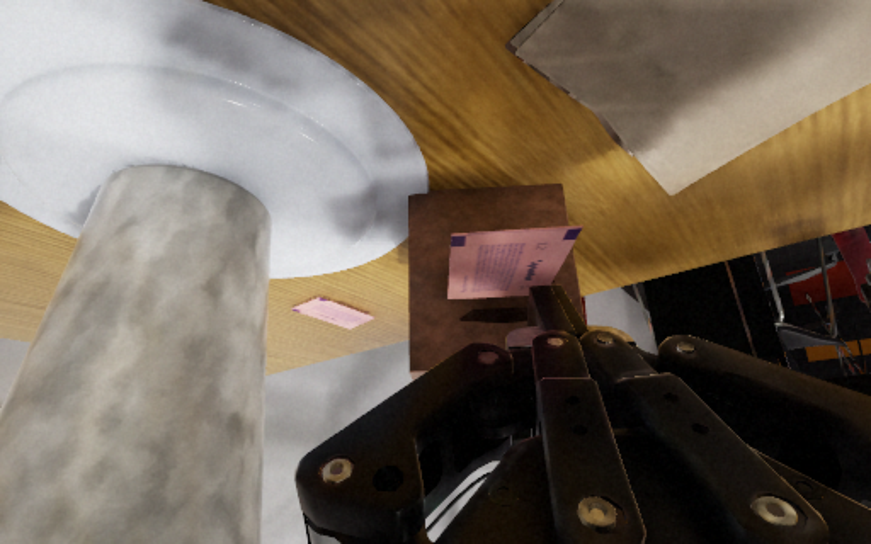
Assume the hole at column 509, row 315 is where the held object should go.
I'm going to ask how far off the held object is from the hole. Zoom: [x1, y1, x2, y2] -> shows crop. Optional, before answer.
[380, 120, 610, 350]
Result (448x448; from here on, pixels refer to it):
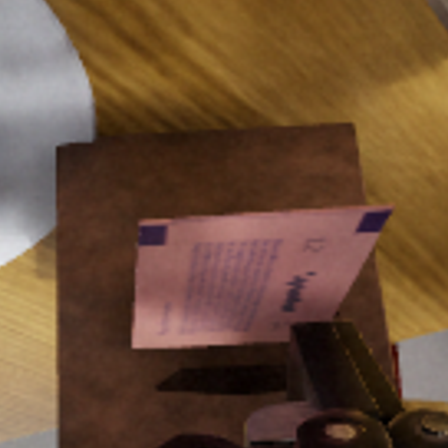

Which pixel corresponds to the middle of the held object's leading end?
(226, 344)

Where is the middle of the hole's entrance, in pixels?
(251, 380)

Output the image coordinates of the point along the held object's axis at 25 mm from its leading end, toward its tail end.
(240, 302)

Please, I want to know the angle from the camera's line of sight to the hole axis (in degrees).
20 deg

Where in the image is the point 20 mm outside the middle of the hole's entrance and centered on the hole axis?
(261, 343)

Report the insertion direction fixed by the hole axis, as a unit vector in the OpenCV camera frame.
[0.05, 0.41, 0.91]

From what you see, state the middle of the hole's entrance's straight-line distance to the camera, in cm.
18.9 cm

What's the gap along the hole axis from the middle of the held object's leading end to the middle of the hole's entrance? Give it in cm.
1.44 cm

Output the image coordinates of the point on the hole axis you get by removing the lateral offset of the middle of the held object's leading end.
(258, 354)

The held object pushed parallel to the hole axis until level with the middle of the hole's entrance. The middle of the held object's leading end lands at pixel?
(221, 370)

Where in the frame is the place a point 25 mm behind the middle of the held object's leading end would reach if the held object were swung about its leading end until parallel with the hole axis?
(236, 288)

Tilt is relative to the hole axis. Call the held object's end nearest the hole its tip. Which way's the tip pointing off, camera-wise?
Away from the camera.

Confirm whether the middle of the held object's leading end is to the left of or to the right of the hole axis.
left

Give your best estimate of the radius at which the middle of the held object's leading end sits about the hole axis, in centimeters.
0.62 cm
